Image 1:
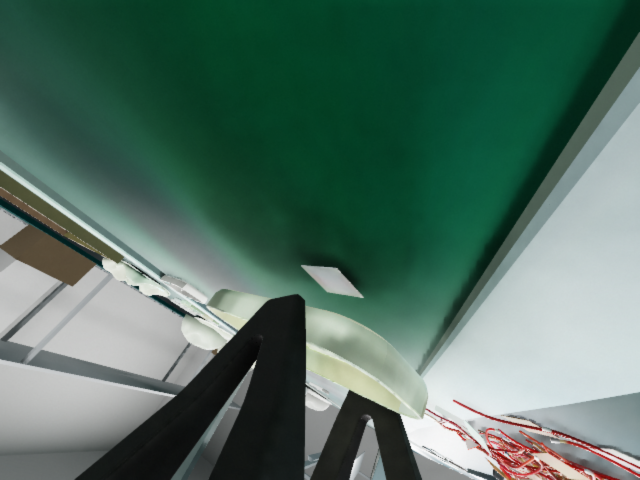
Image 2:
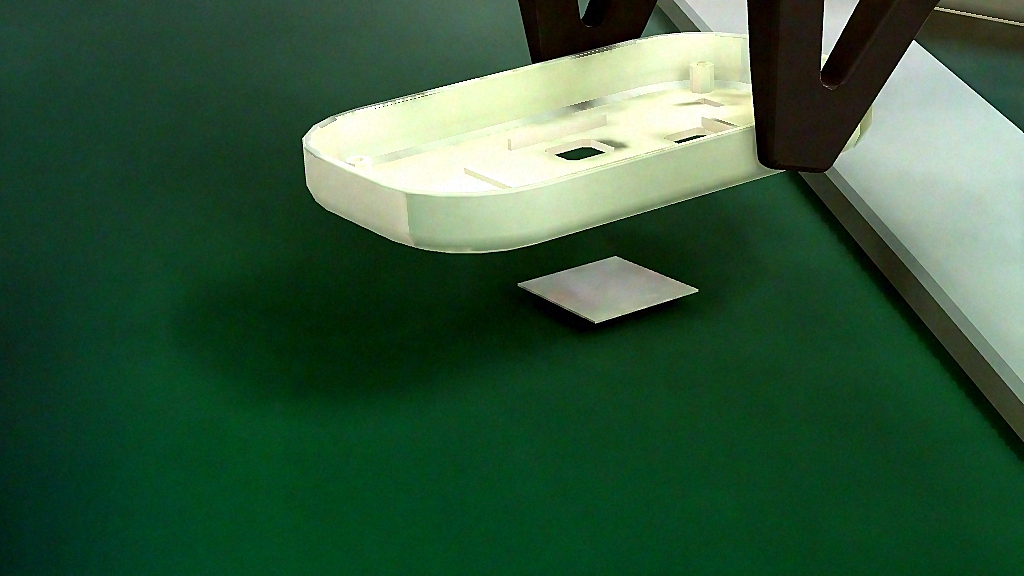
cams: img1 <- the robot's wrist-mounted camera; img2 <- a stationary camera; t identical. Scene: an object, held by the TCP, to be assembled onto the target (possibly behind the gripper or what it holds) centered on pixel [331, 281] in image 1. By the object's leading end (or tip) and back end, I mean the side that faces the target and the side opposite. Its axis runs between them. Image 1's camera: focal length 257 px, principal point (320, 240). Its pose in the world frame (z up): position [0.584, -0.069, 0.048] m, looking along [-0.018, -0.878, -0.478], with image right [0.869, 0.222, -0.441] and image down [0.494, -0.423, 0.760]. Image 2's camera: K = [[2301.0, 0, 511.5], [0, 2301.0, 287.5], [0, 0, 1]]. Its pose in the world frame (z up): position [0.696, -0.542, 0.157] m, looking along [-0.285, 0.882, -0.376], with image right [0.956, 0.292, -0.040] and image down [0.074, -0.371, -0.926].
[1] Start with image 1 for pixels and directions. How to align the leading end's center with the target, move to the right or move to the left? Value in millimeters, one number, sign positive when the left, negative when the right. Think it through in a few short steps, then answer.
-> Leading end at (305, 328), target at (331, 281)
Gap along the axis ≈ 23.3 mm
Pushed straight on, it lands at (328, 282)
Its miss has a component of 2.2 px to the left
Scale that way ≈ 2.17 px/mm
Offset = 2.2 / 2.17 = 1.0 mm
=> -1.0
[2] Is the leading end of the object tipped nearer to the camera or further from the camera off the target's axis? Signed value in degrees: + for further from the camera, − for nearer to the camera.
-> +1
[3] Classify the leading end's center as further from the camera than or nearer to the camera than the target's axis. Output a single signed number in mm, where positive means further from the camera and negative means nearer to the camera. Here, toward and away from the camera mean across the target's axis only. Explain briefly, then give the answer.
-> Image 1: leading end at (305, 328), target at (331, 281)
Image 2: leading end at (595, 166), target at (606, 286)
Let g be the gap along the axis, d the offset away from image 1's camera, and s the offset to the right in image 1
s ≈ -1.0 mm
In image 1 it looks 22.7 mm out along the axis: 0.93 g + 0.37 d = 22.7
In image 2 it looks 20.6 mm out along the axis: 0.93 g - 0.37 d - 0.06 s = 20.6
Solving: g = 23.2 mm, d = 2.9 mm
=> +2.9
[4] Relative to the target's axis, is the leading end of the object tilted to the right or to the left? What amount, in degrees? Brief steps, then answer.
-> Leading end at (305, 328)
10 mm back along its center line: (293, 351)
If it were straight, that would be at (293, 351)
The difference has a component of 0.3 px to the left
At about 2.48 px/mm, that's 0.3 / 2.48 = 0.1 mm
Its back end leans asin(0.1 / 10) = 1° that way, so its leading end points to the right
=> right, 1°
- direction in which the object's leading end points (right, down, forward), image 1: [0.45, -0.75, 0.48]
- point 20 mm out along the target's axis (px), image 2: (603, 179)
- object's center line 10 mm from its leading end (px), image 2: (592, 110)
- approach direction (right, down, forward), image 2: [0.04, 0.93, 0.38]
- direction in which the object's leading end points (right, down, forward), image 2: [0.05, 0.93, 0.36]
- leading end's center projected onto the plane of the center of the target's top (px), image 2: (598, 292)
